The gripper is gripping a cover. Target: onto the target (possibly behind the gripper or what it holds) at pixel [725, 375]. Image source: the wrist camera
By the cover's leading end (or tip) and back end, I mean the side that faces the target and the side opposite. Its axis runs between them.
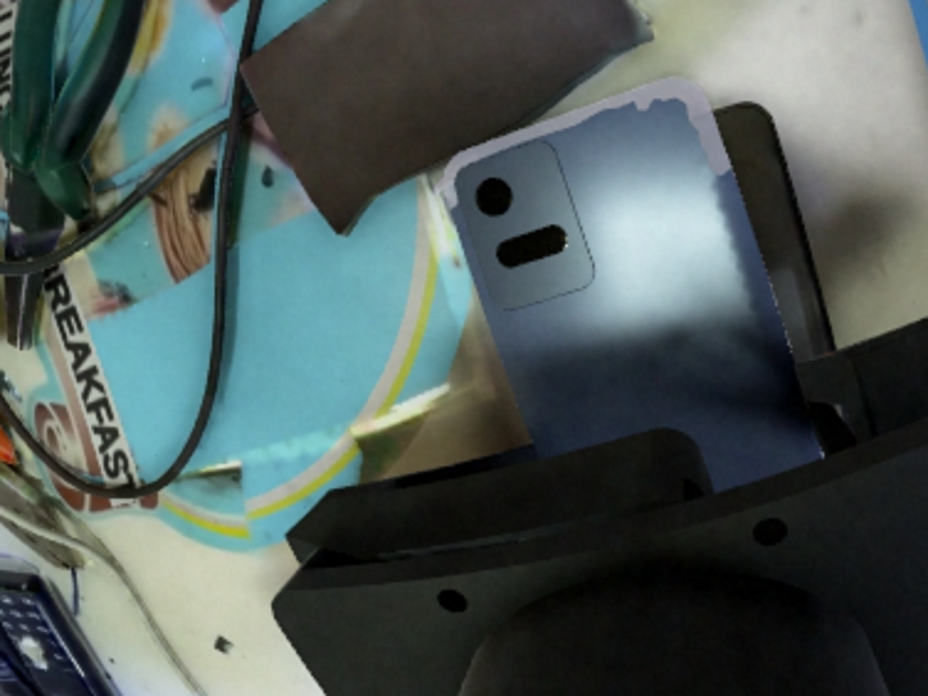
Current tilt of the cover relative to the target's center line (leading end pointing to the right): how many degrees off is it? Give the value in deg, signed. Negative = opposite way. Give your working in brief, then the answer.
Leading end at (664, 414)
10 mm back along its center line: (662, 428)
If it were straight, that would be at (670, 427)
The difference has a component of 7.9 px to the left
At about 4.05 px/mm, that's 7.9 / 4.05 = 2.0 mm
Its back end leans asin(2.0 / 10) = 12° that way, so its leading end points to the right
So: 12
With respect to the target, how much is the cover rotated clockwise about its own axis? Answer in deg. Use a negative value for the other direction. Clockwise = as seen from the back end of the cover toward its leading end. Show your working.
Across its leading end, its midline runs from (535, 449) to (797, 371)
Matched to the target, that would run from (534, 445) to (798, 375)
So it's rolled about 2° anticlockwise
So: -2
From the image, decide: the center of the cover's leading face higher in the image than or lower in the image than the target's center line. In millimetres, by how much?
1.8 mm higher
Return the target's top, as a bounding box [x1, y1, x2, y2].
[529, 91, 877, 609]
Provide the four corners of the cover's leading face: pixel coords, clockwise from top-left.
(439, 173), (700, 80), (861, 601), (627, 663)
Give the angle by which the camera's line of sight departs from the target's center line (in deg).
22
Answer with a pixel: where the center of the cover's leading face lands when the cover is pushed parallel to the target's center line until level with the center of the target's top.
(643, 373)
